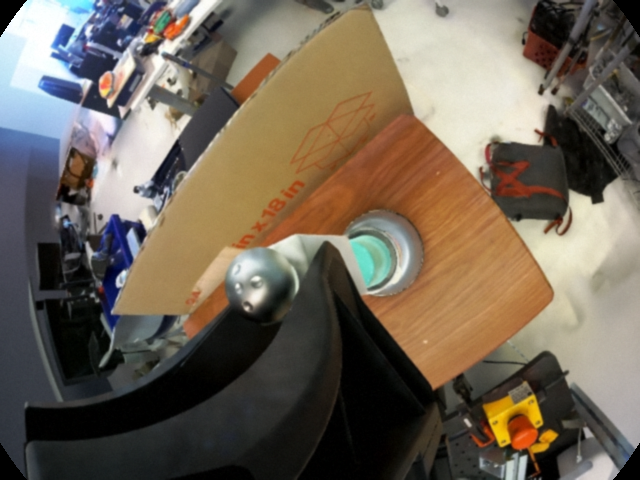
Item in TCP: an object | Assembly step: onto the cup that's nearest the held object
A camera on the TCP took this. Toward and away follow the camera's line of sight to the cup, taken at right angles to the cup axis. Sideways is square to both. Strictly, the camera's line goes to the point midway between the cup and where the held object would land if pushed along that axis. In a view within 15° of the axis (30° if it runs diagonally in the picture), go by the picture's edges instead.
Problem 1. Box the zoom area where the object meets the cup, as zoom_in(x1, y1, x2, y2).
zoom_in(190, 130, 420, 360)
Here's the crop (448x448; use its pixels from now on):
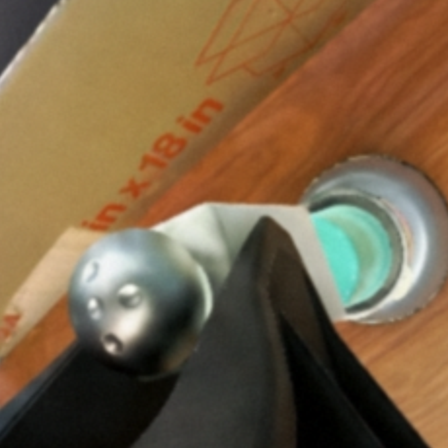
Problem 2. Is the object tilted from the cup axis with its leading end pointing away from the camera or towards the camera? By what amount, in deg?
0 deg
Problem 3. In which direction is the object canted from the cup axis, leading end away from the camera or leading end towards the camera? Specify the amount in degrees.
0 deg
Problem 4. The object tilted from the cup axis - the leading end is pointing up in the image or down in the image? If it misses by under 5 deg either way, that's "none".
none
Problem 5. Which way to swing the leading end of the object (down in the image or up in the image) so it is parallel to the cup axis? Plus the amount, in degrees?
up, 4 deg
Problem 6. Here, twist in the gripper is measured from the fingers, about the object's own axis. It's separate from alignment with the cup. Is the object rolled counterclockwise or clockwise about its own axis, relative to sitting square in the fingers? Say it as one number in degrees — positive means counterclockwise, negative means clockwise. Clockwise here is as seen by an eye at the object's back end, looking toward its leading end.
-1
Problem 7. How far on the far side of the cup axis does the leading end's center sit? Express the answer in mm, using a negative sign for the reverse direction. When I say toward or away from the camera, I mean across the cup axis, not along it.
0
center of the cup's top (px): (306, 268)
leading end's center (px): (274, 280)
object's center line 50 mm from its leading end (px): (191, 294)
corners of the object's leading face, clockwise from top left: (207, 247), (306, 204), (348, 317), (243, 352)
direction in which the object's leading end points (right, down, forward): [0.39, 0.06, 0.92]
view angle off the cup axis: 16 deg
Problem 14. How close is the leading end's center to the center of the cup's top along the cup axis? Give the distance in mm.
Hard to tell from this far: roughly 25 to 45 mm. A closer look would help.
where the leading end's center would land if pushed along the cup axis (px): (306, 269)
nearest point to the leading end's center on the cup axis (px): (274, 280)
